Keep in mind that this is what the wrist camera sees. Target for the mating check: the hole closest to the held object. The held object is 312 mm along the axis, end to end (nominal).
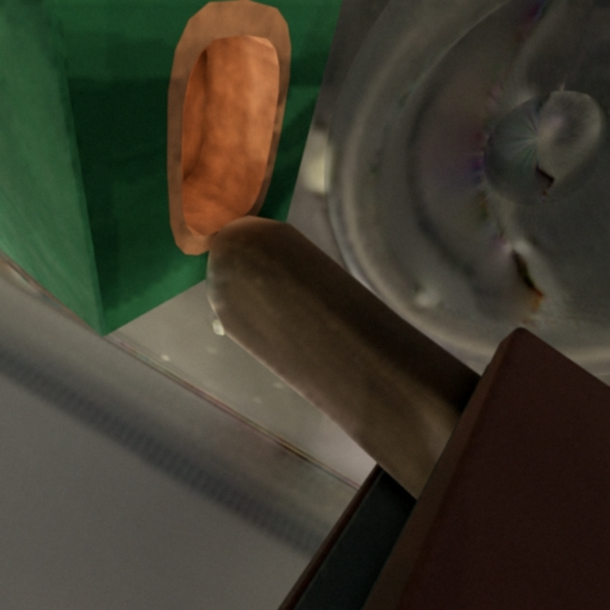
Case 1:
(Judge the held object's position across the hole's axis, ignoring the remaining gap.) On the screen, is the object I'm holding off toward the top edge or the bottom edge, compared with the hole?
bottom
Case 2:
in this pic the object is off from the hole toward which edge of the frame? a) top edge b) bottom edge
b
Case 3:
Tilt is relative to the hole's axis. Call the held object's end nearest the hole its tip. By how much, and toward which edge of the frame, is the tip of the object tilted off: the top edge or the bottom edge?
5° toward the top edge
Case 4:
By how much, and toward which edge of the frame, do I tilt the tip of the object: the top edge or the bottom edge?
5° toward the bottom edge
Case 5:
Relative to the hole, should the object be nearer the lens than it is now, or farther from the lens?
Nearer
